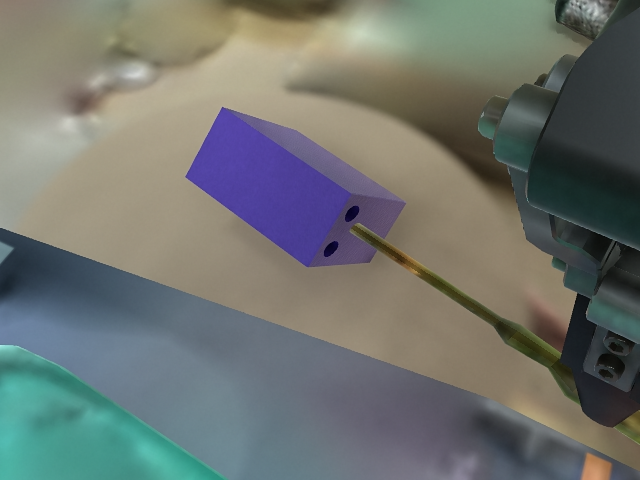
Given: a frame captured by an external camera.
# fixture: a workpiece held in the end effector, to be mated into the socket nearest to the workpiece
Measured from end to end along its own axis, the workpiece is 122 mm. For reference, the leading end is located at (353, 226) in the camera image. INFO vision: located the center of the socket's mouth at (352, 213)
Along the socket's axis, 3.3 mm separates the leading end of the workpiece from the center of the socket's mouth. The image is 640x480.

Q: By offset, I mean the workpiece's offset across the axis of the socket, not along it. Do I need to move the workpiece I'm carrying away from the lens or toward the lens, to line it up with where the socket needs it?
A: I need to move it away from the lens.

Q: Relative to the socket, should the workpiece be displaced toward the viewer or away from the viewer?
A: Away from the viewer

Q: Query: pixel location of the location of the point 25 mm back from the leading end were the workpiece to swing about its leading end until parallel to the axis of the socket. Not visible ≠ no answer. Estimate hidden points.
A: (426, 277)

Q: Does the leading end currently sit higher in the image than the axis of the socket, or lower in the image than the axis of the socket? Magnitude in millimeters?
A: Lower, 2.8 mm

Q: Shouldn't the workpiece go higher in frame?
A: Yes

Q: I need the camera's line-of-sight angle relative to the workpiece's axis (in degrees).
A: 78°

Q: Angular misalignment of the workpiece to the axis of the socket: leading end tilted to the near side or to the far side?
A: Near side

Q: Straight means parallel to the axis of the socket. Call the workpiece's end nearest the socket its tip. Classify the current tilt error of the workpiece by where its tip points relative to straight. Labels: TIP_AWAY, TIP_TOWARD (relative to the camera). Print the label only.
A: TIP_TOWARD

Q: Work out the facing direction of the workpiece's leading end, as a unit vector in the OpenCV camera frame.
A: [-0.80, -0.55, 0.24]

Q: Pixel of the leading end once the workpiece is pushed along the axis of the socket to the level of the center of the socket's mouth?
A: (344, 220)

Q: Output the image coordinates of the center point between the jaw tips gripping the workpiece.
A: (603, 406)

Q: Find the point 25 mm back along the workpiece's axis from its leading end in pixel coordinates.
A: (428, 277)
